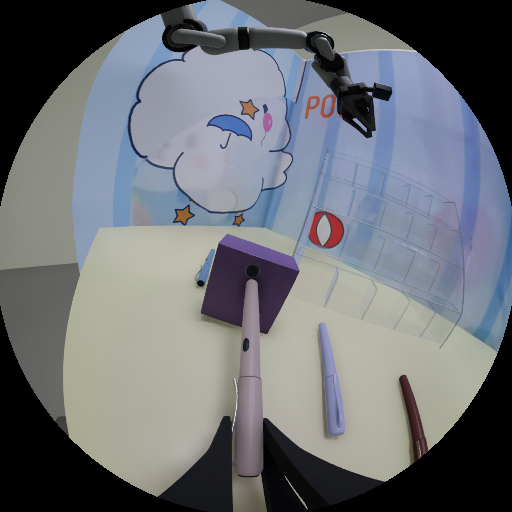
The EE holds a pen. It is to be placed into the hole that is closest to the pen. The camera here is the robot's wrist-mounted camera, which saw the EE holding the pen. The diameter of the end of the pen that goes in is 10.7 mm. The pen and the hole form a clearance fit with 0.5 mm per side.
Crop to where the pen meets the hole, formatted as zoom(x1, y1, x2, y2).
zoom(200, 230, 300, 330)
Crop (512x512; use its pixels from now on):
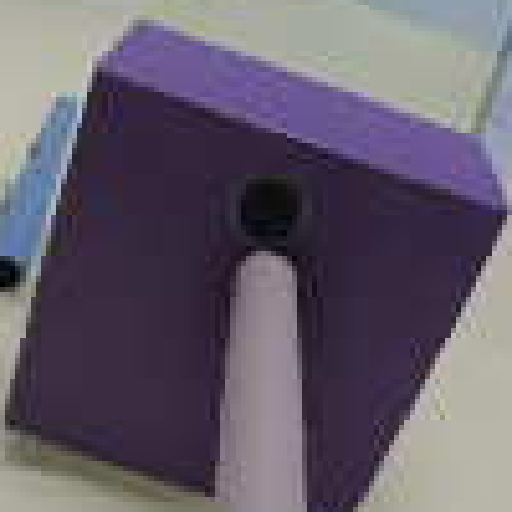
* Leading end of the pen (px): (265, 269)
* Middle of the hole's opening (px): (268, 211)
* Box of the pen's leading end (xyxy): [238, 248, 293, 289]
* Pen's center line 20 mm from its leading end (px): (263, 354)
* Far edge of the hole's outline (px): (264, 242)
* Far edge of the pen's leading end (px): (262, 289)
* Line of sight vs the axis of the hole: 25°
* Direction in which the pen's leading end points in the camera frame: [0.00, -0.53, 0.85]
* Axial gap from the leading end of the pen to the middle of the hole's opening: 3.1 mm
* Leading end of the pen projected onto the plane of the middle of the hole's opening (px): (266, 261)
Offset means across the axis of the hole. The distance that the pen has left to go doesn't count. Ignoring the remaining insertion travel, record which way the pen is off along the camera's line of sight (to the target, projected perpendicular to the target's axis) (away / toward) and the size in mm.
Away, 9.5 mm
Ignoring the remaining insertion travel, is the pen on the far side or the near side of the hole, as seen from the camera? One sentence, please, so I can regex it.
It is on the far side.
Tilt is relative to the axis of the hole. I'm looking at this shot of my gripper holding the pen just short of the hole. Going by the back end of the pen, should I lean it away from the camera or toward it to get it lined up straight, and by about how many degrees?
Toward the camera, 12°
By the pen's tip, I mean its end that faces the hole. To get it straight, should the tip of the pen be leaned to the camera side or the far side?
Lean it 12° to the far side.
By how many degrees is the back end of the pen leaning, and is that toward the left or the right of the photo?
4°, toward the right.
